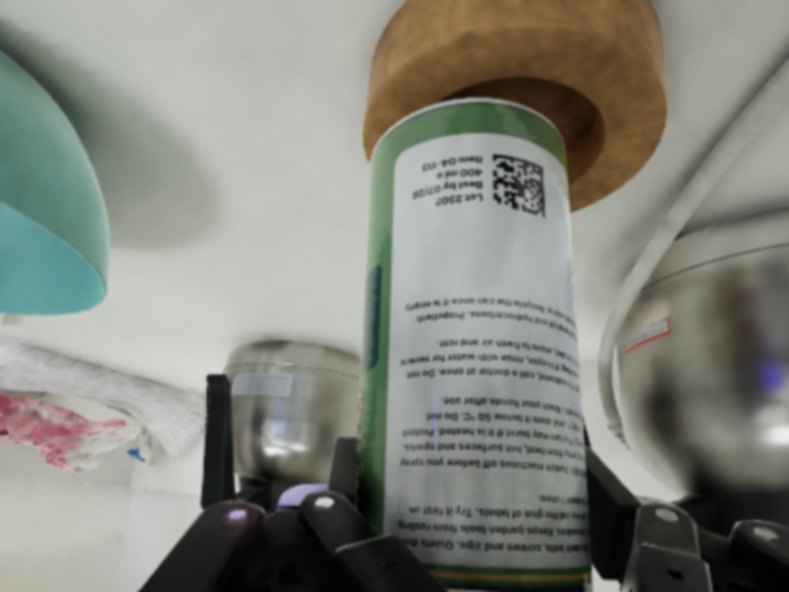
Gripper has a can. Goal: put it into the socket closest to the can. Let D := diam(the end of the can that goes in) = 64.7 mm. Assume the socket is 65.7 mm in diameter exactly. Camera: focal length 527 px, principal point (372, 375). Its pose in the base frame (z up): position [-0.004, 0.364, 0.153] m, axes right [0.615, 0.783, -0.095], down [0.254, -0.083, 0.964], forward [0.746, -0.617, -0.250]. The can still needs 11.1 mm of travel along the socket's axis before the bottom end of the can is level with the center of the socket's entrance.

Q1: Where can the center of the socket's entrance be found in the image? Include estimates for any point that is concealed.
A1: (504, 151)

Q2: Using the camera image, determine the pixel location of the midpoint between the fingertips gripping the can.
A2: (456, 462)

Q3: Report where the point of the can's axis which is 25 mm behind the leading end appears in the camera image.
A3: (464, 232)

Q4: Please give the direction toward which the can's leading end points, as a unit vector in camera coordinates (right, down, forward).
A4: [0.04, -0.97, 0.25]

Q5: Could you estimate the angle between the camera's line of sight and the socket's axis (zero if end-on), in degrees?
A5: 52

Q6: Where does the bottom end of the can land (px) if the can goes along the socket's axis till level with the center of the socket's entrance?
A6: (466, 138)

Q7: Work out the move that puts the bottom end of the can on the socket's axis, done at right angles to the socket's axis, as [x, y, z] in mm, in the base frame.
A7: [12.9, 8.2, 0.0]

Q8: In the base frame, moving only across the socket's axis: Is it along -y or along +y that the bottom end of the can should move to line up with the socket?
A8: +y

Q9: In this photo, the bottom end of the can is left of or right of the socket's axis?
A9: left

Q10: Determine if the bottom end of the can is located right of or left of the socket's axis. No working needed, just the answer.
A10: left

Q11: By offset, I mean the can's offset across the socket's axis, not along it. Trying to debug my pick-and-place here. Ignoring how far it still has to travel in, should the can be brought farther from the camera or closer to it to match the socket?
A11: Farther

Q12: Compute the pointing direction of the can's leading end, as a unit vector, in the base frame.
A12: [-0.03, -0.05, -1.00]

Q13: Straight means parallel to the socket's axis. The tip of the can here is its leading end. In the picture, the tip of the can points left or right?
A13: left
